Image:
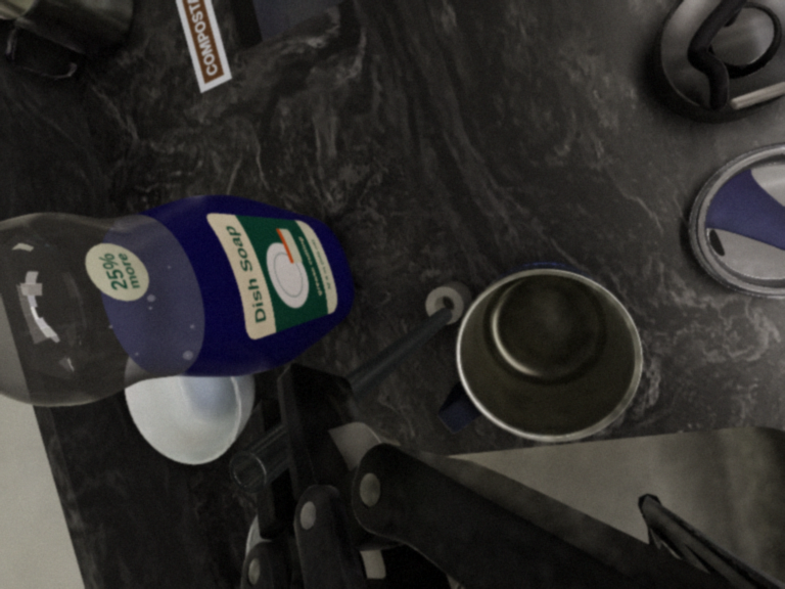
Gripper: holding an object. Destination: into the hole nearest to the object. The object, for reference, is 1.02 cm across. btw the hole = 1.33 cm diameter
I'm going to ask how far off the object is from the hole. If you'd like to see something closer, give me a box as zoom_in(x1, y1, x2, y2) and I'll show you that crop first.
zoom_in(380, 260, 490, 370)
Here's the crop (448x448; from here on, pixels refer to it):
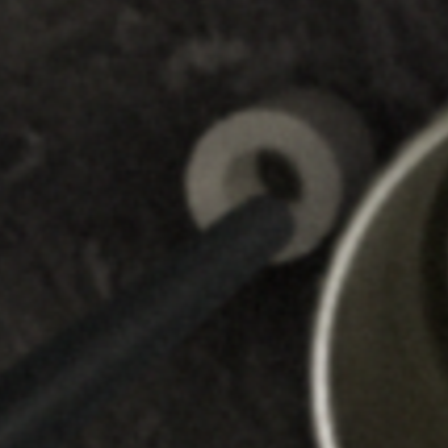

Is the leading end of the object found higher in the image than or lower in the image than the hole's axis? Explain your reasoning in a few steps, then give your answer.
Leading end at (264, 224), hole at (262, 186)
Gap along the axis ≈ 1.9 mm
Pushed straight in, it lands at (267, 222)
Its miss has a component of 35.4 px toward the bottom of the picture
Scale that way ≈ 5.93 px/mm
Offset = 35.4 / 5.93 = 6.0 mm
So: lower
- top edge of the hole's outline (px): (262, 146)
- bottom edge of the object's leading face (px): (264, 254)
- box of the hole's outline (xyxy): [222, 147, 302, 225]
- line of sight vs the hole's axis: 14°
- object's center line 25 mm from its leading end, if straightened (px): (231, 250)
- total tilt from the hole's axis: 1°
